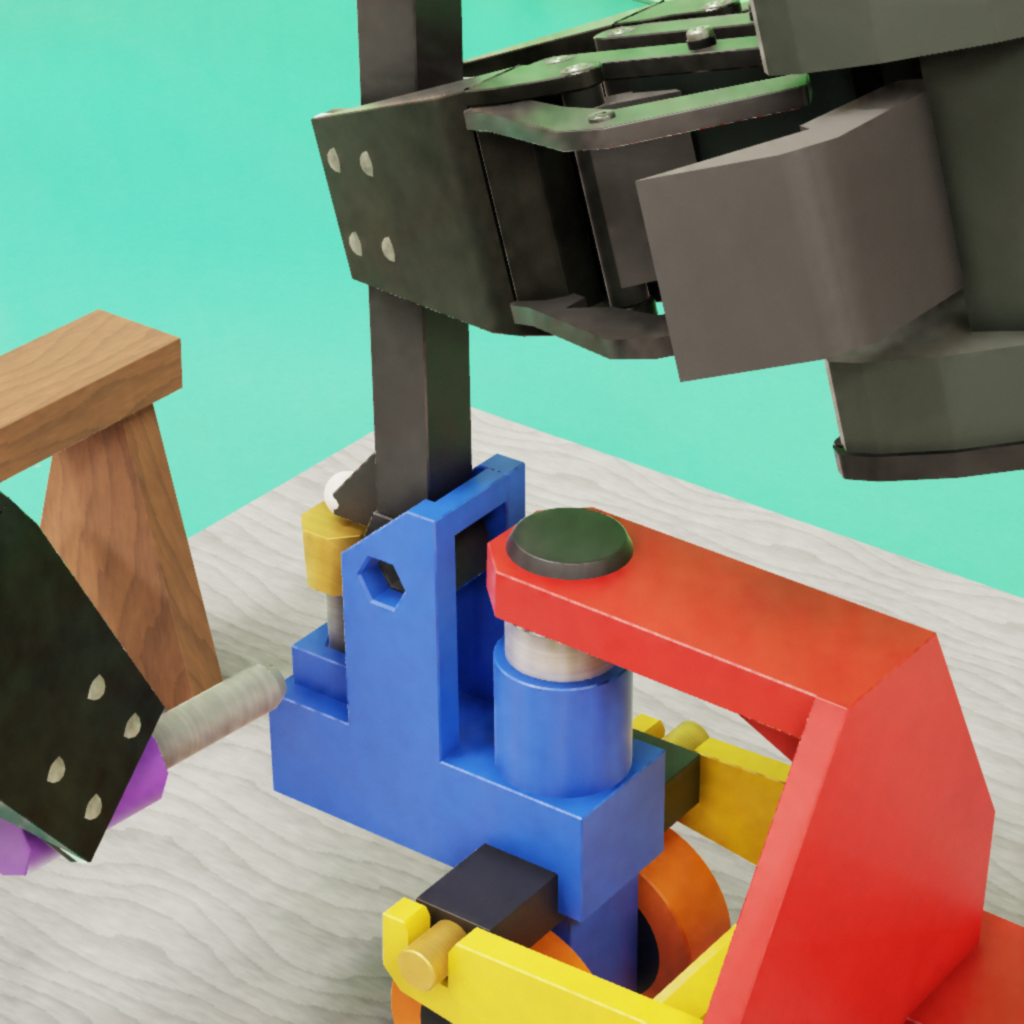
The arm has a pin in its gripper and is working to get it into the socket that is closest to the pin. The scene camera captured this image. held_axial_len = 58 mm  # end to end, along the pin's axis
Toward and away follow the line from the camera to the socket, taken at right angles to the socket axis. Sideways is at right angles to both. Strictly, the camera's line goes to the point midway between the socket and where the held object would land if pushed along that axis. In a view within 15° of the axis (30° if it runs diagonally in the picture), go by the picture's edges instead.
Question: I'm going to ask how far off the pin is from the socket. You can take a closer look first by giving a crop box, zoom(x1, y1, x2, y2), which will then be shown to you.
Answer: zoom(120, 450, 490, 820)
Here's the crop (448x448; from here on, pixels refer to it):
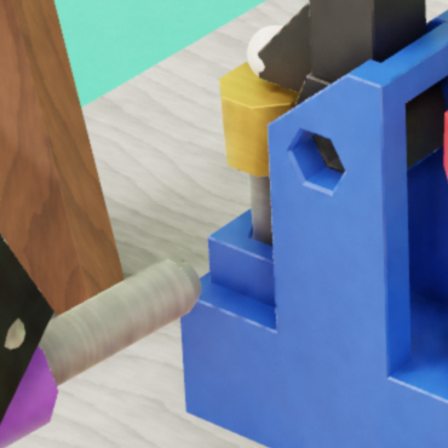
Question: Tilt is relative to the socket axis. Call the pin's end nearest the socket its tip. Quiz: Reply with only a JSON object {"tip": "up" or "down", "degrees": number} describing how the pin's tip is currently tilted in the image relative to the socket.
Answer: {"tip": "down", "degrees": 4.2}
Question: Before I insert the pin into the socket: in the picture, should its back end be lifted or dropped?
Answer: Dropped
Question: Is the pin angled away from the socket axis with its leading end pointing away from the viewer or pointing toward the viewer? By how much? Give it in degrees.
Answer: toward, 2.1°
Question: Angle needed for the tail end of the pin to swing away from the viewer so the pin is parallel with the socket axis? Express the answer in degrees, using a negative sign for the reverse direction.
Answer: -2.1
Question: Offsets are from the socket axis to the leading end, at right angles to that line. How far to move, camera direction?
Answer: 1.0 mm away from the camera.
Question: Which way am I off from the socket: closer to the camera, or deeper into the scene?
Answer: Closer to the camera.
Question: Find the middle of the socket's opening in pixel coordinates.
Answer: (316, 161)
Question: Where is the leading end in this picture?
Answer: (186, 280)
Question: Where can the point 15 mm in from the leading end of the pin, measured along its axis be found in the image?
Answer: (105, 324)
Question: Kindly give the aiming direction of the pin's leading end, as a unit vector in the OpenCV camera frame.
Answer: [0.65, -0.35, 0.67]
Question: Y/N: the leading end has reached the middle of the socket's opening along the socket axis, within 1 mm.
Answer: no
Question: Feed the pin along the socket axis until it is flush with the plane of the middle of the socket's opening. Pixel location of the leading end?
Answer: (334, 179)
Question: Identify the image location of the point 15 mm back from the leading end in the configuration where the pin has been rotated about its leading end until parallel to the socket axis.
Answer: (111, 330)
